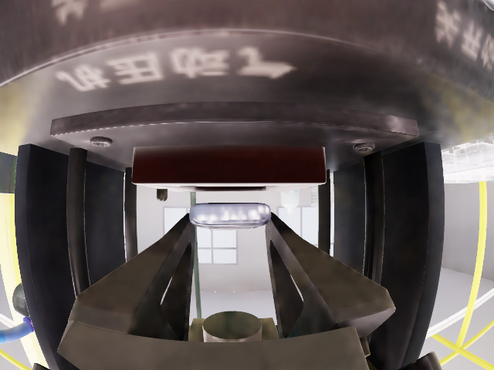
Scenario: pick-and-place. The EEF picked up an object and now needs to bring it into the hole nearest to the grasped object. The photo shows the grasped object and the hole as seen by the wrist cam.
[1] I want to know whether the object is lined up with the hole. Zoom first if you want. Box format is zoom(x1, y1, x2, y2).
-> zoom(160, 150, 330, 320)
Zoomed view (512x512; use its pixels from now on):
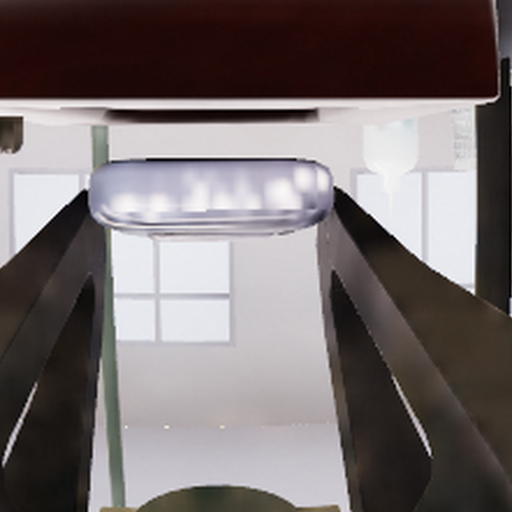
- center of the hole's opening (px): [210, 116]
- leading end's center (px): [208, 175]
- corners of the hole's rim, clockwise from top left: [44, 106], [370, 106], [321, 123], [106, 123]
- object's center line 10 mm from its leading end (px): [209, 231]
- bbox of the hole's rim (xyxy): [44, 106, 370, 123]
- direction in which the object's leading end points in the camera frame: [-0.02, -0.97, 0.22]
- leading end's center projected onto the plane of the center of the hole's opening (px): [208, 116]
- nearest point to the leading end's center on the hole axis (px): [210, 175]
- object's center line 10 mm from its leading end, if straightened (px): [209, 231]

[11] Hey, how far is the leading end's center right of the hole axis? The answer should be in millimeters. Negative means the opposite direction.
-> -0.4

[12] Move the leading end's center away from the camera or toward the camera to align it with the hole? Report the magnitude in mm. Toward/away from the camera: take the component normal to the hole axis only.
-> Hard to tell from this view: probably between 19.0 mm toward and 12.0 mm away. I'd look again from closer, or from another side.

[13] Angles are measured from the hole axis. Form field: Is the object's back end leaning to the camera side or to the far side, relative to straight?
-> The back end leans 9° to the camera side.

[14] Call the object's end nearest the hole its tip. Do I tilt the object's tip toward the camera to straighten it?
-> Yes.
